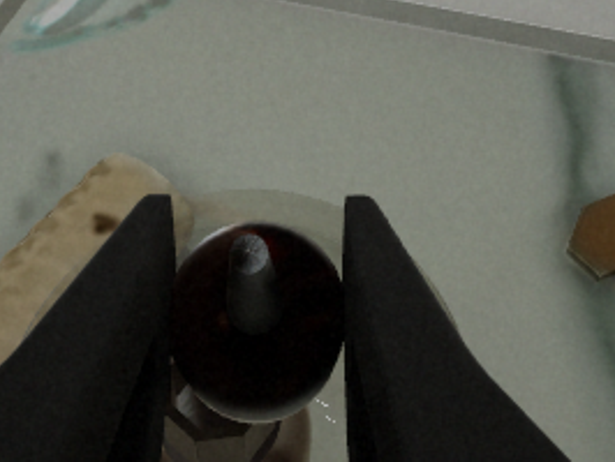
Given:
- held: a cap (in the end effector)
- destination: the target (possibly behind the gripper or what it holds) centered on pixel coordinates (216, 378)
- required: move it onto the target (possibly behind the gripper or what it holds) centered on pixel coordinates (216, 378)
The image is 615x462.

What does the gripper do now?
Tilt the cap's top 17° away from the camera, pivoting on its leading end. Shift the cap 5.9 mm left. Then guide it straight on.

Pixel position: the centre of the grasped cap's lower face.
(259, 331)

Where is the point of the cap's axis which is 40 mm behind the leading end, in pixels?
(249, 259)

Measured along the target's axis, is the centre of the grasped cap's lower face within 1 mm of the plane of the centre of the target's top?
no

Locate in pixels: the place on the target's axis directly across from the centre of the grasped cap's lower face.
(212, 338)

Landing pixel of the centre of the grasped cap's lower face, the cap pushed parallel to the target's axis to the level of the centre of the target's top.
(260, 372)

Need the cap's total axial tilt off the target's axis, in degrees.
17°
